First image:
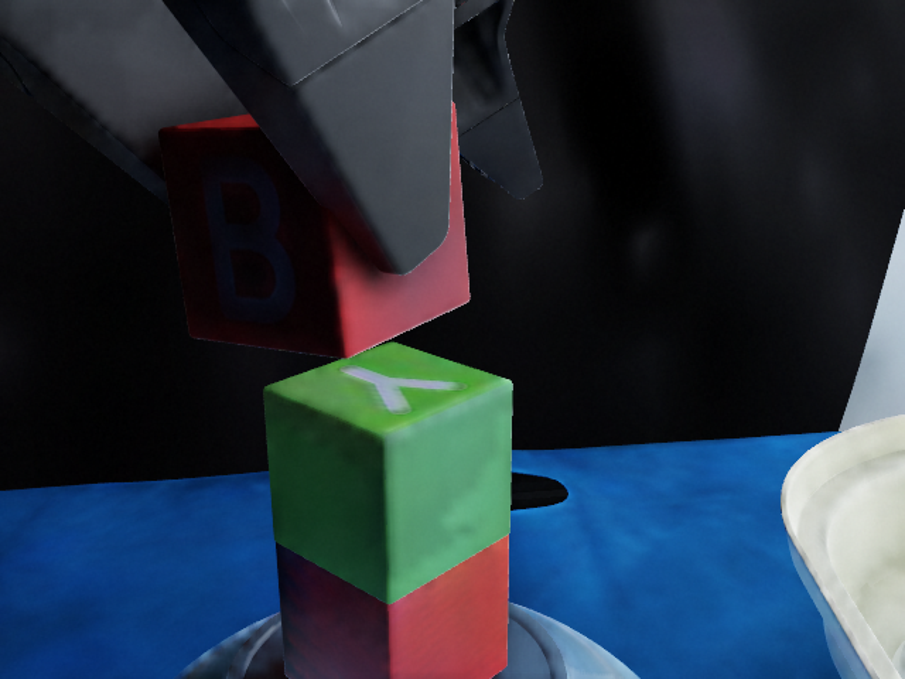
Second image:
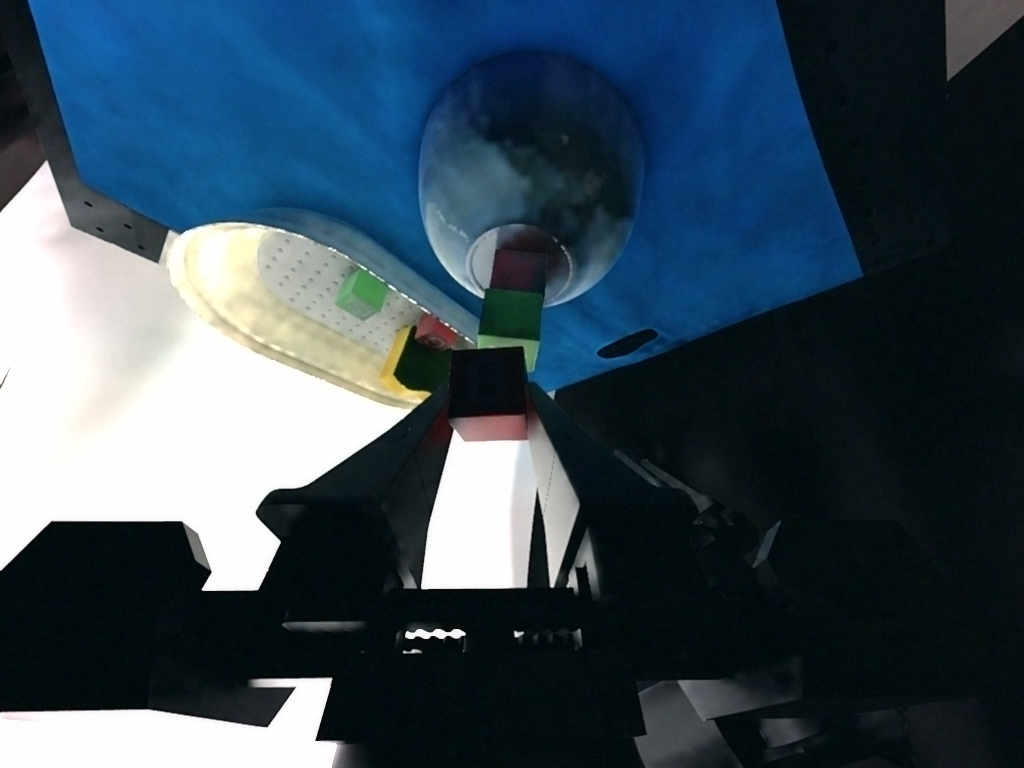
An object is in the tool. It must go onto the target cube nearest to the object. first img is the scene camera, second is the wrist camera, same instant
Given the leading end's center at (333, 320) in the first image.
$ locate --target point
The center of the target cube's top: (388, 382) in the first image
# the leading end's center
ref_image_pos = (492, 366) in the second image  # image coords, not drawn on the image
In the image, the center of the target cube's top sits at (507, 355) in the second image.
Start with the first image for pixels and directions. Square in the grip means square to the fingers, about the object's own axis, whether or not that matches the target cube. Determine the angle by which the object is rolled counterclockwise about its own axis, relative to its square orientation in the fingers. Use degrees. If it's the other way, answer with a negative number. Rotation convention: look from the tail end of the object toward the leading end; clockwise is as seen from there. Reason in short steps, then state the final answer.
Across its leading end, its midline runs from (260, 312) to (414, 329)
Square in the fingers, that would run from (269, 308) to (405, 333)
So it's rolled about 8° counterclockwise
Final answer: +8

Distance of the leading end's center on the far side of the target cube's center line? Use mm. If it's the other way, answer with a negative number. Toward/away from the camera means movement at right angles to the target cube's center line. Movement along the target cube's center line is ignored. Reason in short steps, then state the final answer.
The first image: leading end at (333, 320), target cube at (388, 382)
The second image: leading end at (492, 366), target cube at (507, 355)
Let g be the gap along the axis, d the offset away from the first image's camera, and s the offset to the right in the first image
s ≈ -8.1 mm
In the first image it looks 9.3 mm out along the axis: 0.93 g + 0.38 d + 0.01 s = 9.3
In the second image it looks -5.7 mm across the axis (right is positive): 0.76 d - 0.65 s = -5.7
Solving: g = 16.0 mm, d = -14.4 mm
Final answer: -14.4

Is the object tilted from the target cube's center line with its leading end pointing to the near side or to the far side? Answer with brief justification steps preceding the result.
If it were straight, the object would be seen about 71° from end-on
It's seen about 75° from end-on
Its tail end leans 75 - 71 = 4° to the far side, so its leading end points to the near side
Final answer: near side

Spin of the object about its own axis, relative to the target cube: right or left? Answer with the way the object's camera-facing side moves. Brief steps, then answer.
Across its leading end, its midline runs from (260, 312) to (414, 329)
Matched to the target cube, that would run from (271, 308) to (404, 334)
So it's rolled about 9° right
Final answer: right

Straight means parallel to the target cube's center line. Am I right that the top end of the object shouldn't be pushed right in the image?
No

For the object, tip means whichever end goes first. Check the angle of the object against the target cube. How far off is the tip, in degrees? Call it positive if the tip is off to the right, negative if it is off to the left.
+4°

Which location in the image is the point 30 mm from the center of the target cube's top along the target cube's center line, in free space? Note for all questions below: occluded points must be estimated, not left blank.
(383, 203)

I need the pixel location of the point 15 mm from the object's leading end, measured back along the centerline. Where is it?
(321, 219)

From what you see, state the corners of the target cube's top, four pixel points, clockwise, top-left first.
(260, 386), (390, 339), (515, 379), (385, 437)

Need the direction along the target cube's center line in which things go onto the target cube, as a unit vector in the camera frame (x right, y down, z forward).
[0.01, 0.94, 0.34]

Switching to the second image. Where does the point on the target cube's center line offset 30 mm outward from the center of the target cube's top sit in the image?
(500, 410)

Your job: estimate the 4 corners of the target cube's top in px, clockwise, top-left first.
(476, 334), (540, 341), (533, 372), (479, 367)

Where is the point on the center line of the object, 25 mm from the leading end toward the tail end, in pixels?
(491, 419)

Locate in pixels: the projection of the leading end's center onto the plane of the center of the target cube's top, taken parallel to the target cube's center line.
(496, 335)

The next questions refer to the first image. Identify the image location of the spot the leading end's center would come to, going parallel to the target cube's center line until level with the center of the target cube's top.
(338, 421)

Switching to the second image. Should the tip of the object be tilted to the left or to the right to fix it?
The tip should be tilted to the right.

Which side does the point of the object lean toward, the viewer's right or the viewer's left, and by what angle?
The viewer's left, 5°
